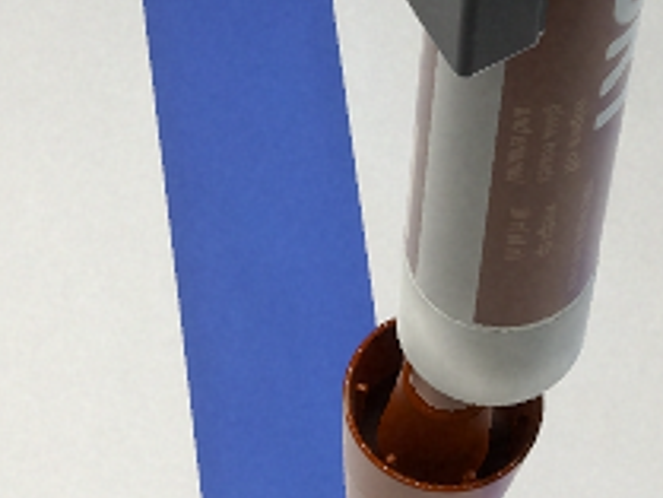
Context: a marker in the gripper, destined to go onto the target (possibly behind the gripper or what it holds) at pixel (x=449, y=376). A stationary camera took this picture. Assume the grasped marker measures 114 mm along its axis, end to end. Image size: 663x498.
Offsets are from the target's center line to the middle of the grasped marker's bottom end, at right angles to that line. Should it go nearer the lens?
Yes

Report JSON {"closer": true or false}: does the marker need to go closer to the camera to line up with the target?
{"closer": true}

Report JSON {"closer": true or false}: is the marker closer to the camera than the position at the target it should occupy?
{"closer": false}

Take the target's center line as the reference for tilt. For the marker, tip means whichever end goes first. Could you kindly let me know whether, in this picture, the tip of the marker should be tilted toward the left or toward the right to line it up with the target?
The tip should be tilted toward the left.

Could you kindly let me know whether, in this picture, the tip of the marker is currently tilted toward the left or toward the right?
The tip is tilted toward the right.

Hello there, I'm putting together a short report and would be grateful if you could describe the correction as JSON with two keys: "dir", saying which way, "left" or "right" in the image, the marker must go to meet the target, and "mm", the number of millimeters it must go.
{"dir": "left", "mm": 2.3}
